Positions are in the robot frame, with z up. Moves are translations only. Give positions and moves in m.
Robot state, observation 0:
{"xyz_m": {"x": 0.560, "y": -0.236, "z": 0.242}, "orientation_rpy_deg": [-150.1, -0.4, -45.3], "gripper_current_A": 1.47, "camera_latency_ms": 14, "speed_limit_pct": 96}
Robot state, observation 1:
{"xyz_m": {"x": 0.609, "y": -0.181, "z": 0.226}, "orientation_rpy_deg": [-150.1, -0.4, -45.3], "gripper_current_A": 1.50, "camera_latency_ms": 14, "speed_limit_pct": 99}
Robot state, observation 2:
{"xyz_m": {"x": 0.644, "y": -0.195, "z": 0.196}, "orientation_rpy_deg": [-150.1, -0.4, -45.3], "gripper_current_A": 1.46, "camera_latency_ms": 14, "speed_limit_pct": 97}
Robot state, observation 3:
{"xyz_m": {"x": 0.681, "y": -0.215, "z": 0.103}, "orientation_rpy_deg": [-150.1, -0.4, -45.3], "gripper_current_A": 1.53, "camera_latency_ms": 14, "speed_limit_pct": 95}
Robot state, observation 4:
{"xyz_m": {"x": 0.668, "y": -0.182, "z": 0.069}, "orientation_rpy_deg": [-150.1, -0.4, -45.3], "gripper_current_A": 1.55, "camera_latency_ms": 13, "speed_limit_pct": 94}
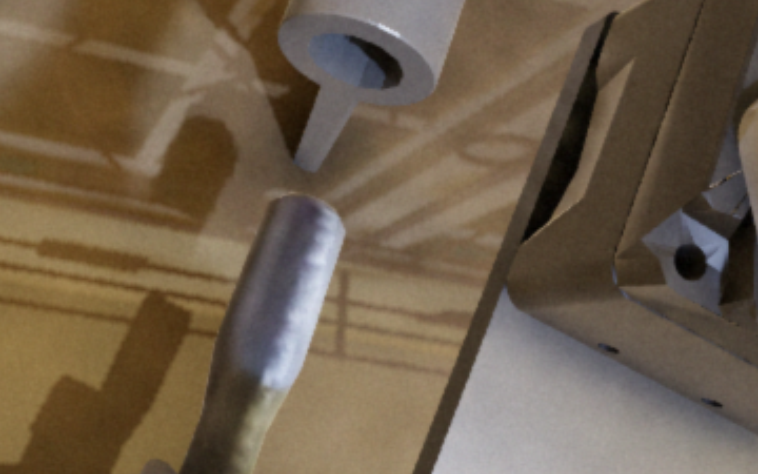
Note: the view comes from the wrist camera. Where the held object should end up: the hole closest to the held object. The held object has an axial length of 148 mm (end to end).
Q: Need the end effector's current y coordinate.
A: -0.182
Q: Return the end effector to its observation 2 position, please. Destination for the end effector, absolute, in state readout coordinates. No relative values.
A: {"x": 0.644, "y": -0.195, "z": 0.196}
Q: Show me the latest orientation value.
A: [-150.1, -0.4, -45.3]
